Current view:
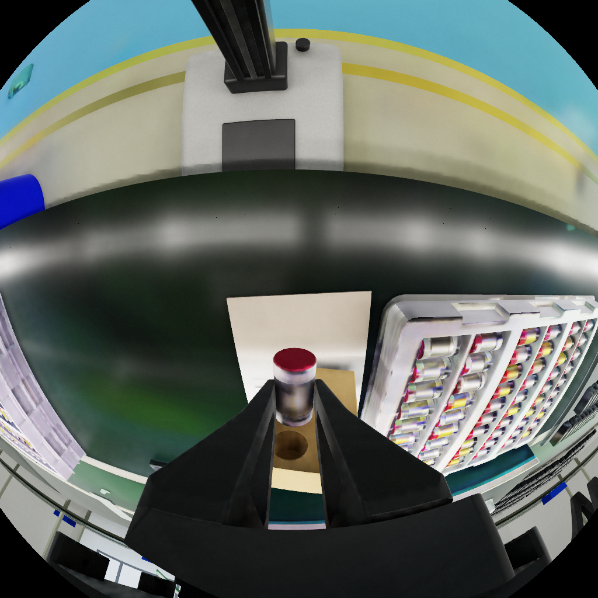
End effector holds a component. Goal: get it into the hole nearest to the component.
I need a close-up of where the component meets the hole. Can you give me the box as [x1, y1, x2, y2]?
[210, 320, 400, 510]
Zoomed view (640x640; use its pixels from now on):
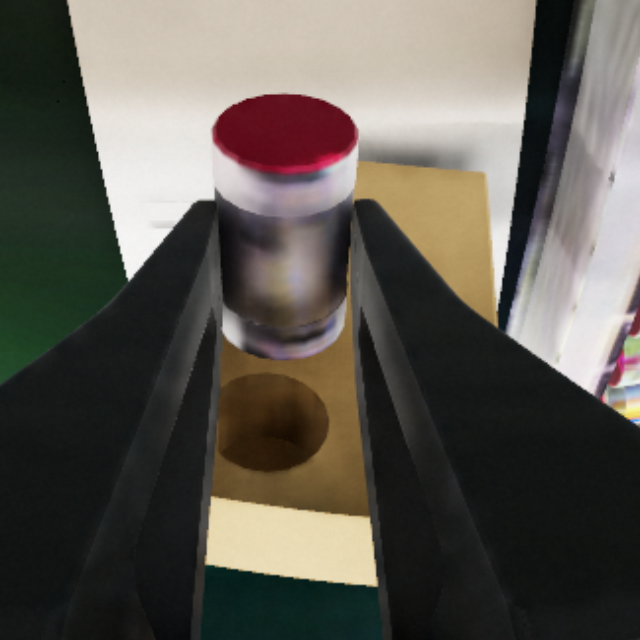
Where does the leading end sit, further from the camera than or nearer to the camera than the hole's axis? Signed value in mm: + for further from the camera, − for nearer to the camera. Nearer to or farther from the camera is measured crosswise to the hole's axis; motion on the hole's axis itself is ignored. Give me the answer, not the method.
+8
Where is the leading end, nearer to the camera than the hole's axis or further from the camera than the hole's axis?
further
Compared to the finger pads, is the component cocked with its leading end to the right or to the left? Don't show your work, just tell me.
left
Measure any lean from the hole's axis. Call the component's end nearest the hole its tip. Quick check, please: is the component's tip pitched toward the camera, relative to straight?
Yes
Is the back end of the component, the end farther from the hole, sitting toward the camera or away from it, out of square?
Away from it
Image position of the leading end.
[281, 317]
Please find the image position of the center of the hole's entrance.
[266, 420]
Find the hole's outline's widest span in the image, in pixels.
125 px
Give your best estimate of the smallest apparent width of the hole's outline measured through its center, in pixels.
98 px
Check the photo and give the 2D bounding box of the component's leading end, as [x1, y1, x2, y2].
[217, 276, 345, 363]
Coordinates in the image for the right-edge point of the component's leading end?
[345, 318]
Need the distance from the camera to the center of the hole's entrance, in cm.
13.9 cm
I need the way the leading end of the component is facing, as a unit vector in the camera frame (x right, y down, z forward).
[-0.03, 0.95, 0.31]
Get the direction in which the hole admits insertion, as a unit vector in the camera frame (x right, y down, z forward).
[-0.05, 0.92, 0.40]
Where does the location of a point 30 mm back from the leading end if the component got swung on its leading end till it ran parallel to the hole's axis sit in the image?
[289, 164]
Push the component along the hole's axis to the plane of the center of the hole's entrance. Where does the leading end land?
[277, 383]
